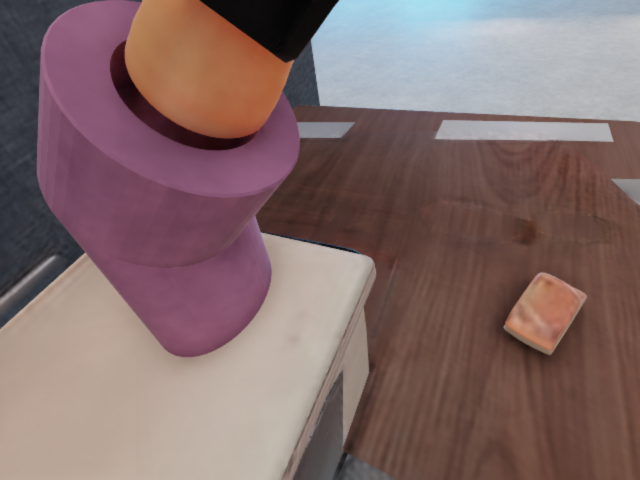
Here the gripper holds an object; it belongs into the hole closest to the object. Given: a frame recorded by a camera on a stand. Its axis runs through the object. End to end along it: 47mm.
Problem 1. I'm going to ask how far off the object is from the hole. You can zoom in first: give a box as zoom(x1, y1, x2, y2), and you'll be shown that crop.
zoom(20, 0, 340, 320)
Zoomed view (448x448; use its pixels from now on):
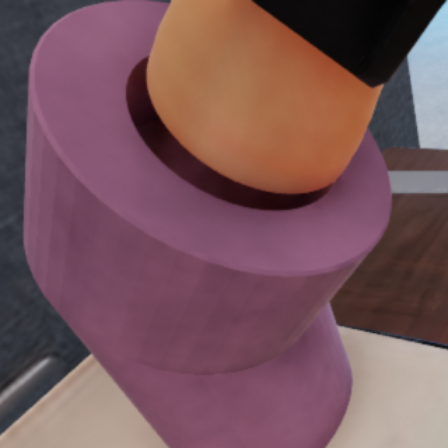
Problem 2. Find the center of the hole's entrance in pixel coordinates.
[244, 128]
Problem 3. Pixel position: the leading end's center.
[256, 118]
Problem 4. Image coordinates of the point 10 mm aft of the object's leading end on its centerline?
[276, 73]
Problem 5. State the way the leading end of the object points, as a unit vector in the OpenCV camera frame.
[-0.55, 0.46, 0.69]
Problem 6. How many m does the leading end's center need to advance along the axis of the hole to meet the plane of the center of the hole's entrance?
0.0019 m
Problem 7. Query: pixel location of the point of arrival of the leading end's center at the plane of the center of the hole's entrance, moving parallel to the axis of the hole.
[253, 125]
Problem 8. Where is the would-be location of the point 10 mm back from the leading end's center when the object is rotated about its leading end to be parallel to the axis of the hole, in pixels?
[275, 73]
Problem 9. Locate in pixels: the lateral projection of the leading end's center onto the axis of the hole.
[247, 120]
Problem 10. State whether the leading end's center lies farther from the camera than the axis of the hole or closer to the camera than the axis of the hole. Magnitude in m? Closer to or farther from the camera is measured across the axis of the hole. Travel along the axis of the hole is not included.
0.0020 m farther
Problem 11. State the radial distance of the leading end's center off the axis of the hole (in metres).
0.0023
